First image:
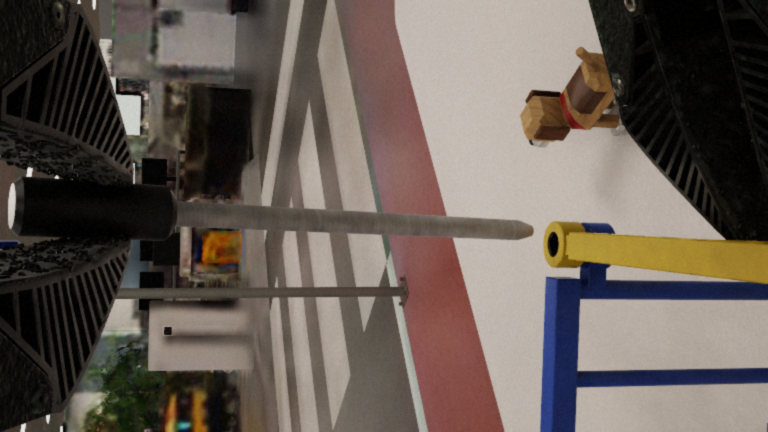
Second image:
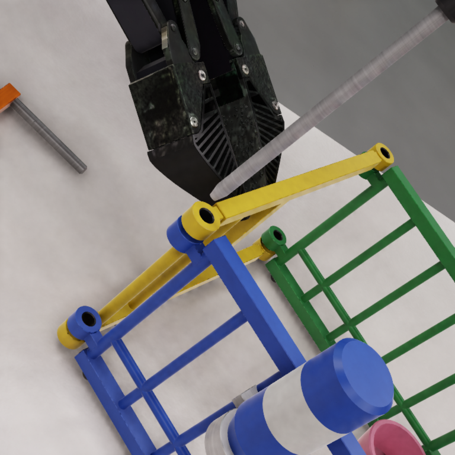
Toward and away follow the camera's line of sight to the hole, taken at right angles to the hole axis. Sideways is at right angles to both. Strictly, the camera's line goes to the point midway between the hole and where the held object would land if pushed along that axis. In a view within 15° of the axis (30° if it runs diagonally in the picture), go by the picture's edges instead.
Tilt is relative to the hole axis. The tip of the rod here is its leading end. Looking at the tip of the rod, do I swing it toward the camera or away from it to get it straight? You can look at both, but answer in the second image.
Away
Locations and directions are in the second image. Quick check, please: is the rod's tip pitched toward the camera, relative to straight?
Yes
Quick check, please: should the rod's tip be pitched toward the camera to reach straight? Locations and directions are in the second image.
No
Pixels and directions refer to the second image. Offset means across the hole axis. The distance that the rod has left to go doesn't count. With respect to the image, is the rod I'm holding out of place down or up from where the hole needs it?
up
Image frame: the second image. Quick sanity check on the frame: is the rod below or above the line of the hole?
Above
